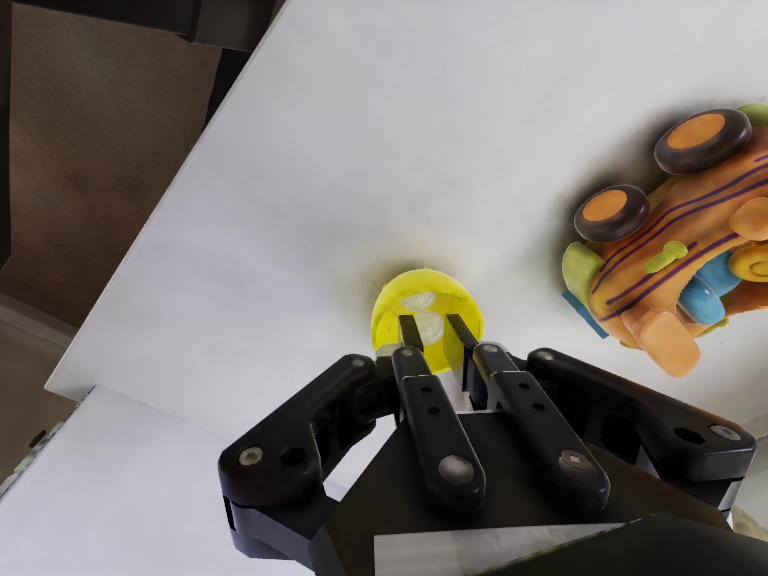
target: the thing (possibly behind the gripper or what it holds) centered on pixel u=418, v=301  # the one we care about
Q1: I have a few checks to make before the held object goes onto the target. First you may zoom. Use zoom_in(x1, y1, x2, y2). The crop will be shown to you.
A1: zoom_in(380, 260, 480, 360)
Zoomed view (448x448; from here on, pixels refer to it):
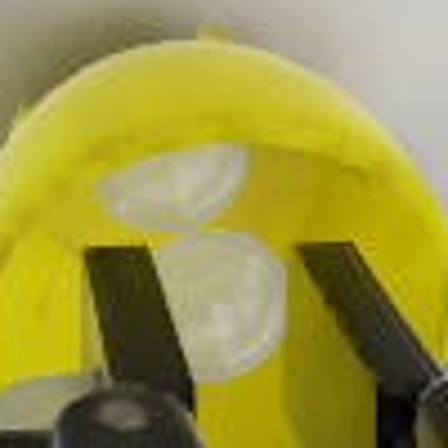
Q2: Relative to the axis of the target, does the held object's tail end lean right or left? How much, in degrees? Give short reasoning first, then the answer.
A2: Leading end at (203, 292)
10 mm back along its center line: (219, 348)
If it were straight, that would be at (219, 349)
The difference has a component of 0.0 px right
At about 9.11 px/mm, that's 0.0 / 9.11 = 0.0 mm
Its tail end leans asin(0.0 / 10) = 0° that way
Answer: 0°
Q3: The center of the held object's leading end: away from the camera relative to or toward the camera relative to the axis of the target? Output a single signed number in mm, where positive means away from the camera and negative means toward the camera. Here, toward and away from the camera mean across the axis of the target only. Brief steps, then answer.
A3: Leading end at (203, 292), target at (174, 186)
Gap along the axis ≈ 19.5 mm
Pushed straight on, it lands at (177, 196)
Its miss has a component of 10.6 px away from the camera
Scale that way ≈ 6.41 px/mm
Offset = 10.6 / 6.41 = 1.7 mm
Answer: 1.7
